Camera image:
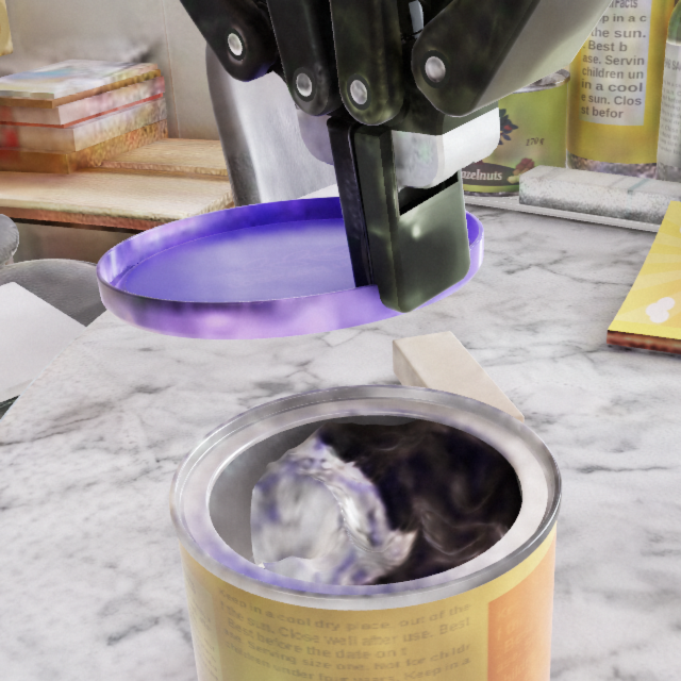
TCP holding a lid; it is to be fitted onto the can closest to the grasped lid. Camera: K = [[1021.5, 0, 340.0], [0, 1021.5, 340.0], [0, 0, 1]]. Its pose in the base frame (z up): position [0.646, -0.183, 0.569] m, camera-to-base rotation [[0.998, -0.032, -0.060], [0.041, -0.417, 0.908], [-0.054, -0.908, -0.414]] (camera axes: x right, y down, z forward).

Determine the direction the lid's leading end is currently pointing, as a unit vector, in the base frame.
[0.05, -0.08, -1.00]

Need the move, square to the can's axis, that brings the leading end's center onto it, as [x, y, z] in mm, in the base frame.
[14.8, -24.3, 0.0]

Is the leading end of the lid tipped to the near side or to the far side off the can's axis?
near side

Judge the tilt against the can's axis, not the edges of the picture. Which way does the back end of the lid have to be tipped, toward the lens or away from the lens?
Toward the lens

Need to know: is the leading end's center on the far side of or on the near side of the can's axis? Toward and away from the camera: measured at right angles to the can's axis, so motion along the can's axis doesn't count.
far side

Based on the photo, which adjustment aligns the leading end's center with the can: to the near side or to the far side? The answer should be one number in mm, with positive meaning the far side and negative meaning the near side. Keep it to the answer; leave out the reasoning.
-25.4
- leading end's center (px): [293, 275]
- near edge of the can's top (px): [378, 597]
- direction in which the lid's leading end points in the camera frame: [0.10, 0.94, 0.34]
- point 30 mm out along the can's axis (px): [357, 349]
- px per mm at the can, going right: 4.5
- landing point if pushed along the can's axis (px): [305, 420]
